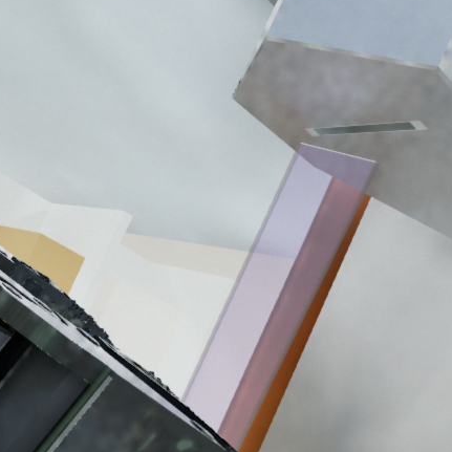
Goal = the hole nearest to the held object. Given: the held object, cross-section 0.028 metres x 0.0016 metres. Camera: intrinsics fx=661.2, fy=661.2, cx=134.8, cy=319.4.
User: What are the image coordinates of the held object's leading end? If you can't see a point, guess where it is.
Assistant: (336,152)
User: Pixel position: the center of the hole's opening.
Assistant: (360,129)
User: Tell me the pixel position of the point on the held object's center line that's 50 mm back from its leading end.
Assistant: (249,336)
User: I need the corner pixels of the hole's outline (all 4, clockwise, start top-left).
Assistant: (312,128), (409,121), (416,129), (319,135)
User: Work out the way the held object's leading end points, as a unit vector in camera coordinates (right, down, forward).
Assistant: [0.39, -0.90, -0.22]
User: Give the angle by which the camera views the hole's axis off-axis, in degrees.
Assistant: 65°
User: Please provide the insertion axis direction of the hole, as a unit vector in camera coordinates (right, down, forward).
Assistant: [0.43, -0.90, 0.05]
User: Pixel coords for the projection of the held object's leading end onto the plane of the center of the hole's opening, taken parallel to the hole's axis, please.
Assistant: (349,124)
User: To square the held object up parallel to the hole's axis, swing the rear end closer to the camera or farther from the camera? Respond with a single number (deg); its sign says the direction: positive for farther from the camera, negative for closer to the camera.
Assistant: -16
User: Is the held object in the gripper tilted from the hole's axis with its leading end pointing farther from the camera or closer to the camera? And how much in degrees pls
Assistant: Closer, 16°
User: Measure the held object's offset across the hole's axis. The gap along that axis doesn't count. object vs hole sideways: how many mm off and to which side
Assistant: 2.9 mm, left
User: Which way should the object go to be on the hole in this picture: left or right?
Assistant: right
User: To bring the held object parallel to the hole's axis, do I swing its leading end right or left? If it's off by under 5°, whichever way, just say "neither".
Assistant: neither
